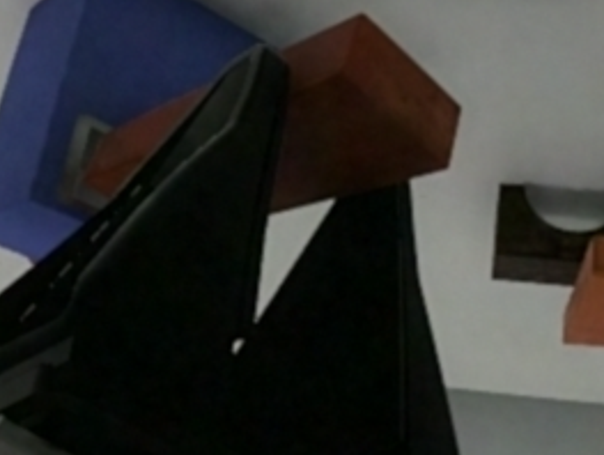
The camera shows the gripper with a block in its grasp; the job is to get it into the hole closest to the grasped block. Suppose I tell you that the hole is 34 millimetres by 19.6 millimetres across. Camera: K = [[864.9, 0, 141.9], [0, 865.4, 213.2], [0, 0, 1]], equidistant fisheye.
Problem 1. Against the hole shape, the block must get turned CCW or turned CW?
CCW
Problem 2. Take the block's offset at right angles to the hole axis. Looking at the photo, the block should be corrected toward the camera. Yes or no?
No
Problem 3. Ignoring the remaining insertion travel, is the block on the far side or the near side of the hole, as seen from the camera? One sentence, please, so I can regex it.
It is on the near side.
